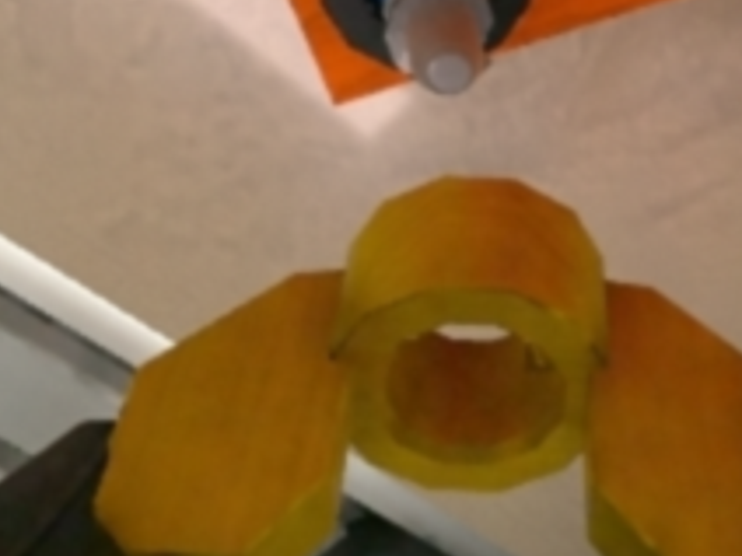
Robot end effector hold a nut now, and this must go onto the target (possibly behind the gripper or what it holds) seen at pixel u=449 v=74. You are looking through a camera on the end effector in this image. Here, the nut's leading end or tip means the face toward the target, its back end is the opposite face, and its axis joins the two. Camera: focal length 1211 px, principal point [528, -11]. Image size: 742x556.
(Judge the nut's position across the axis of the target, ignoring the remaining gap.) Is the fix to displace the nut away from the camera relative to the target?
No

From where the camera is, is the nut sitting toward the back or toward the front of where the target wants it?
back

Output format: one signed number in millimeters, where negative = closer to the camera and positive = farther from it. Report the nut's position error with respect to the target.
6.2

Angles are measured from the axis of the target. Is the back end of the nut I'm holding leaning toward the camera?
No.

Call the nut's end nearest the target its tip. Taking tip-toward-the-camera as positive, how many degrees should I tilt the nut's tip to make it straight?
-2 degrees

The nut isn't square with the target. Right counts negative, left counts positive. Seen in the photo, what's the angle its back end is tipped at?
9°

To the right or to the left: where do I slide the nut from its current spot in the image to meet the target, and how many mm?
To the right, 1.3 mm

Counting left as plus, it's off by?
1.3 mm
